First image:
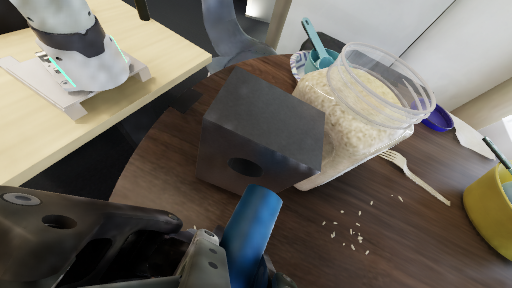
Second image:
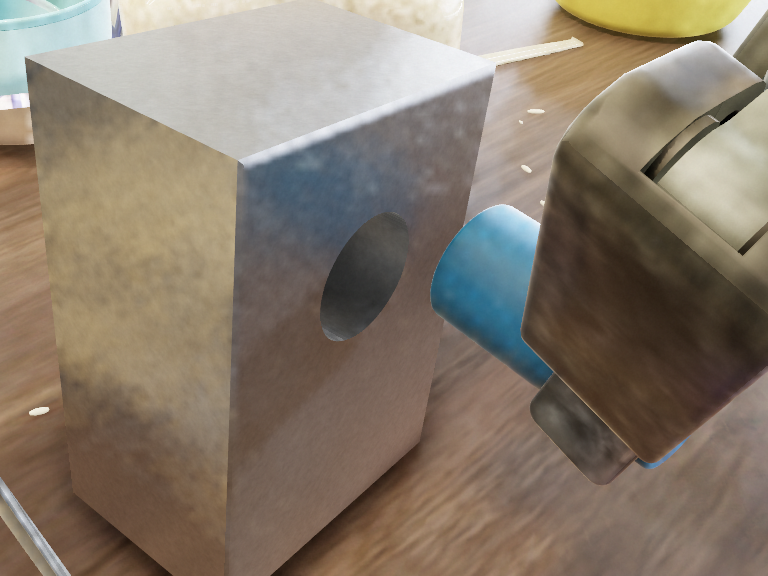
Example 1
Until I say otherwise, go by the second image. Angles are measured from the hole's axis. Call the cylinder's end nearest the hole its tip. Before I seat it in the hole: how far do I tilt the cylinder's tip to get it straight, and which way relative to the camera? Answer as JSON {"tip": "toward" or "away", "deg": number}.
{"tip": "toward", "deg": 5}
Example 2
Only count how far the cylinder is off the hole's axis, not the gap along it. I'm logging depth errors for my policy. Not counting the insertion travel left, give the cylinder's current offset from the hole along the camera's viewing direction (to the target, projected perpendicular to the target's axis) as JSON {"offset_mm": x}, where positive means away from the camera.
{"offset_mm": 15.9}
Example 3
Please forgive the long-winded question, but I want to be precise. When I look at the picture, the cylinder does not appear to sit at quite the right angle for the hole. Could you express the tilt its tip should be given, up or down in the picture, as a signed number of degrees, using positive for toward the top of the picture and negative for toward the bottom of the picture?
-8°
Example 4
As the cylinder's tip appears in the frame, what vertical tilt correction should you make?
Tip tilted down
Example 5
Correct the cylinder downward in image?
Yes
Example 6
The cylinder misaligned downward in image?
No
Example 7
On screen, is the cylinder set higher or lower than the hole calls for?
higher
